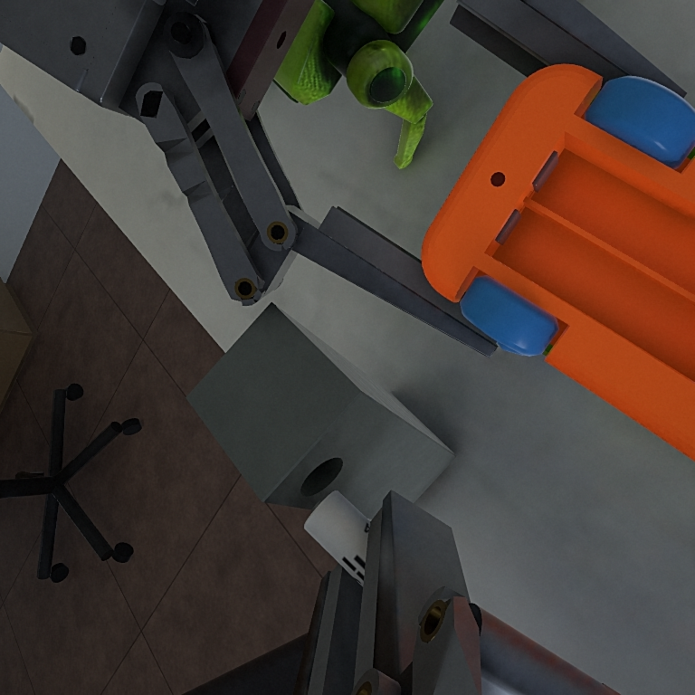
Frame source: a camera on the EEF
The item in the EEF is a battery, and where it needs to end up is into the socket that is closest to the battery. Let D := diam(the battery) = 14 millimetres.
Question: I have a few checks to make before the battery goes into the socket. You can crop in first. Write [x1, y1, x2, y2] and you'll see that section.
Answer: [230, 430, 400, 600]
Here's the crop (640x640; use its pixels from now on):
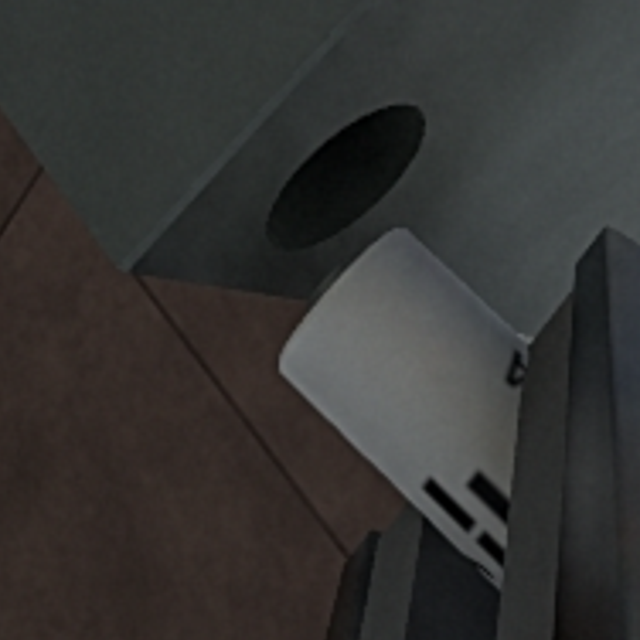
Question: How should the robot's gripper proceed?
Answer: Tilt the battery's back end 7° left and 14° towards the camera, pivoting on its leading end. Shift the battery 6 mm right and 4 mm towards the camera. Then slide it straight in.
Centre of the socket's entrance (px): [347, 177]
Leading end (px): [327, 283]
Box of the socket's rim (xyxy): [266, 103, 424, 251]
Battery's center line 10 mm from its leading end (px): [423, 376]
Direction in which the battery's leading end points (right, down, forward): [-0.74, -0.61, 0.28]
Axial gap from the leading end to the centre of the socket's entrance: 4 mm
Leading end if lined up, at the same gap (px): [375, 211]
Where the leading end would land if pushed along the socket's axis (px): [300, 249]
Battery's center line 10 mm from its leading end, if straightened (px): [406, 383]
